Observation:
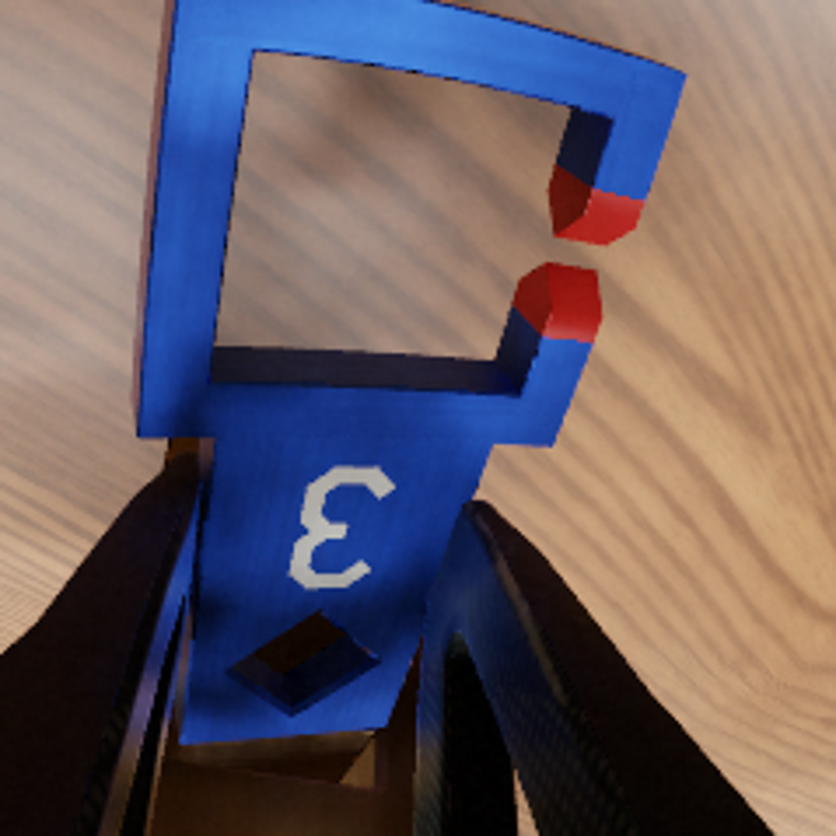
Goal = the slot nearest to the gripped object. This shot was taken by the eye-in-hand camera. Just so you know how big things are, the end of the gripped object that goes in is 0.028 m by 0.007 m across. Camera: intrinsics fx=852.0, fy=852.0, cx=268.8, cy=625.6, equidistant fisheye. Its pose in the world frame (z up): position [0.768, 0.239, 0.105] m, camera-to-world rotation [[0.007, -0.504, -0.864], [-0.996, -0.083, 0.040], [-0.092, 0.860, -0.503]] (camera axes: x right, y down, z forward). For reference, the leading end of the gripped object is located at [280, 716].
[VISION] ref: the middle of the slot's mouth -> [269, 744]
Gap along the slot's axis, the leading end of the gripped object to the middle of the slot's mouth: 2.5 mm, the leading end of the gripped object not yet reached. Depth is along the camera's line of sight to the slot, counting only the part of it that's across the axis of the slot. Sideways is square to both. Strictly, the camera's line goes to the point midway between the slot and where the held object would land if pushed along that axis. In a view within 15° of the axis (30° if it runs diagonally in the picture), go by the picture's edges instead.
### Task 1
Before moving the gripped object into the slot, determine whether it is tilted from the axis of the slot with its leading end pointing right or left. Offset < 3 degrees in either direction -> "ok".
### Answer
Right
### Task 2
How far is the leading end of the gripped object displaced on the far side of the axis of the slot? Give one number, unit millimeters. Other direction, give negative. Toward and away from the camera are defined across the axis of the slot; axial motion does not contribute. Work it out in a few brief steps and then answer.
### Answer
Leading end at [280, 716], slot at [269, 744]
Gap along the axis ≈ 2.5 mm
Pushed straight in, it lands at [277, 723]
Its miss has a component of 22.7 px away from the camera
Scale that way ≈ 6.77 px/mm
Offset = 22.7 / 6.77 = 3.4 mm
Final answer: 3.4
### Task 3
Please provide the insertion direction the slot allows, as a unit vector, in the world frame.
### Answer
[-0.99, 0.16, 0.00]
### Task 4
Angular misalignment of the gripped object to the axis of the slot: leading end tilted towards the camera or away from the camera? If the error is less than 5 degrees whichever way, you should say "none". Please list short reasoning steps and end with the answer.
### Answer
Leading end at [280, 716]
50 mm back along its center line: [361, 385]
If it were straight, that would be at [386, 478]
The difference has a component of 88.2 px away from the camera
At about 7.85 px/mm, that's 88.2 / 7.85 = 11.2 mm
Its tail end leans asin(11.2 / 50) = 13° that way, so its leading end points towards the camera
Final answer: Towards
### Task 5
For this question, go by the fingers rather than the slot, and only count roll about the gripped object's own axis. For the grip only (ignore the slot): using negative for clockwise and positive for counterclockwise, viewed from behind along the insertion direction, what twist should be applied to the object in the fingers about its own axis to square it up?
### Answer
-15°
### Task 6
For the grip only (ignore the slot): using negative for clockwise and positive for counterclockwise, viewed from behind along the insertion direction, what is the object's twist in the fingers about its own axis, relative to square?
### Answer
15°
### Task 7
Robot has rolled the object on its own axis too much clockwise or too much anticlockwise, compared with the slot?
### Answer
anticlockwise
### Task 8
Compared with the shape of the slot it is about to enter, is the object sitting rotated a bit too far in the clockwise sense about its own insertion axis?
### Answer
No
